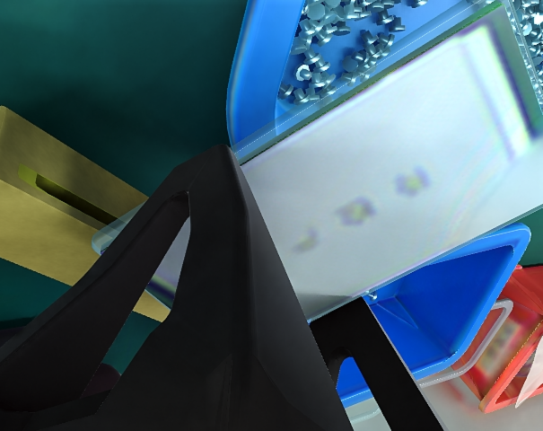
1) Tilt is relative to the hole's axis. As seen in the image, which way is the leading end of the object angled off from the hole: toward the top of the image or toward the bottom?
bottom
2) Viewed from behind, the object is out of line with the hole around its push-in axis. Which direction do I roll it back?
Counterclockwise
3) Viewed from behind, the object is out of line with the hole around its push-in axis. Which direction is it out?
Clockwise
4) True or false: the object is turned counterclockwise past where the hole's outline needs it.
False
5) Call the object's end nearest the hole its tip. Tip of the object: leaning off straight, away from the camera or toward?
Toward
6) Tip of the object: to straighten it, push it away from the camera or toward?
Away
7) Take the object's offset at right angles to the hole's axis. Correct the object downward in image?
No
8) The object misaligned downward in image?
Yes
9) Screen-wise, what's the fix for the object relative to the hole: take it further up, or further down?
Take it further up on the screen.
